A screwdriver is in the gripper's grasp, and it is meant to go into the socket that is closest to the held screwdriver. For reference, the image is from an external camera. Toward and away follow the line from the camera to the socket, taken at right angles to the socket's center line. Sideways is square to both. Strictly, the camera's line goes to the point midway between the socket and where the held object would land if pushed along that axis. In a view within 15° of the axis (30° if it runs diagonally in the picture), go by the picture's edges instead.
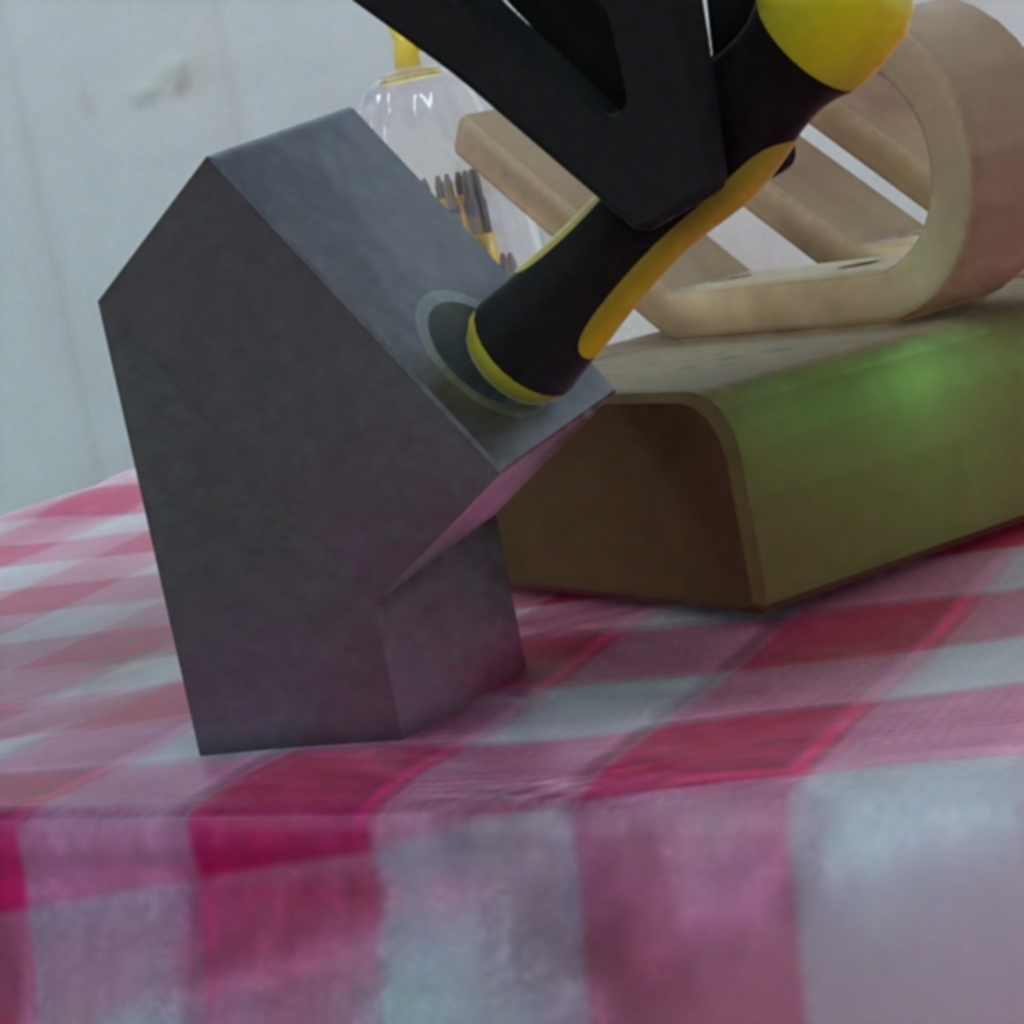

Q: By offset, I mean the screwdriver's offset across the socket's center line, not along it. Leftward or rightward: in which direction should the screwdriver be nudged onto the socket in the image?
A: Leftward
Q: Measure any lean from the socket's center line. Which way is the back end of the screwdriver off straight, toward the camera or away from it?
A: Toward the camera, by 3°.
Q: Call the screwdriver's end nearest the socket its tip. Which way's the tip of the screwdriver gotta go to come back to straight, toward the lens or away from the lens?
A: Toward
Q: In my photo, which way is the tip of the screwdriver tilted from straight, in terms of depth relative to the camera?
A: Away from the camera
